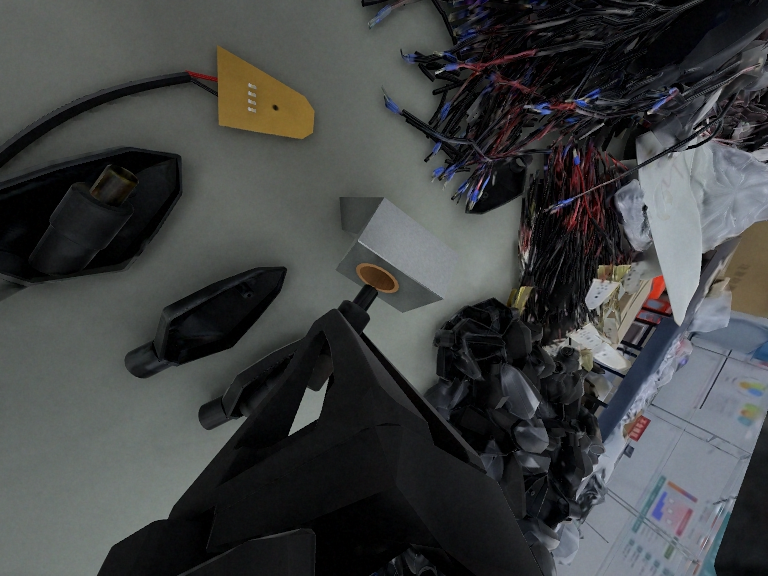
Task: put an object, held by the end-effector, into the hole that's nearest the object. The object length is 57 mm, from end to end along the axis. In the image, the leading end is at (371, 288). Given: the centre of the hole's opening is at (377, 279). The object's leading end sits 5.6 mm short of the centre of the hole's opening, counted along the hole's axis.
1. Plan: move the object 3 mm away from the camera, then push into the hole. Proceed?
Not yet. That move goes the wrong way. Tilt the object's rear end 7° right and 6° toward the camera, pivoting on its leading end. Shift the object 3 mm toward the camera. Then push it straight in.
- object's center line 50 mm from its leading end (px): (314, 370)
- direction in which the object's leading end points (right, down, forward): [0.53, -0.78, 0.35]
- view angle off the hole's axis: 63°
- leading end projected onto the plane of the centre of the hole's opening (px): (375, 280)
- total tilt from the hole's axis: 9°
